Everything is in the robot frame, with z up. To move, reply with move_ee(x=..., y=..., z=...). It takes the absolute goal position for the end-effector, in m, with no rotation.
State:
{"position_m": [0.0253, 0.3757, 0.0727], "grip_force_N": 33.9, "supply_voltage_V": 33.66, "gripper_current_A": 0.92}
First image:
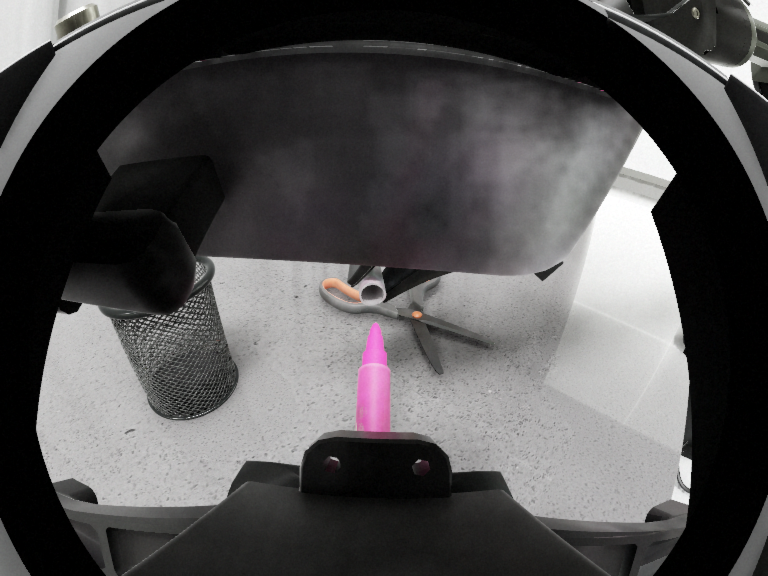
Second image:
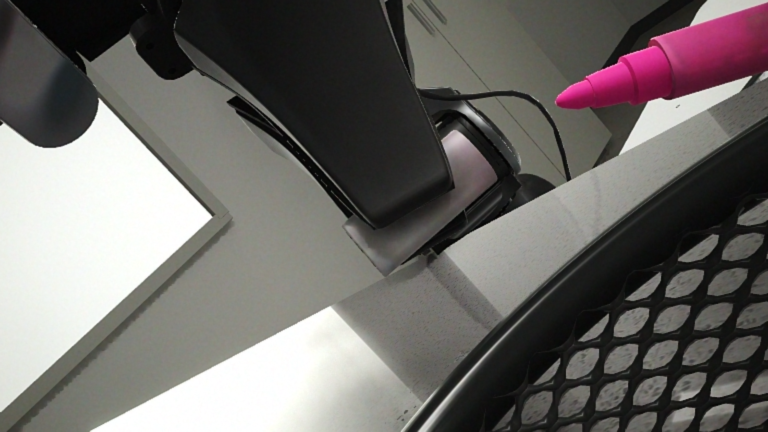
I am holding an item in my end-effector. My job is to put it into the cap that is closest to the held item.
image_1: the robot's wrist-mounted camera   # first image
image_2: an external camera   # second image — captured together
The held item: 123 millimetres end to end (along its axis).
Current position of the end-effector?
[0.0253, 0.3757, 0.0727]
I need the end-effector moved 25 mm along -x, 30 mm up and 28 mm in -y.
move_ee(x=0.0003, y=0.3477, z=0.1027)
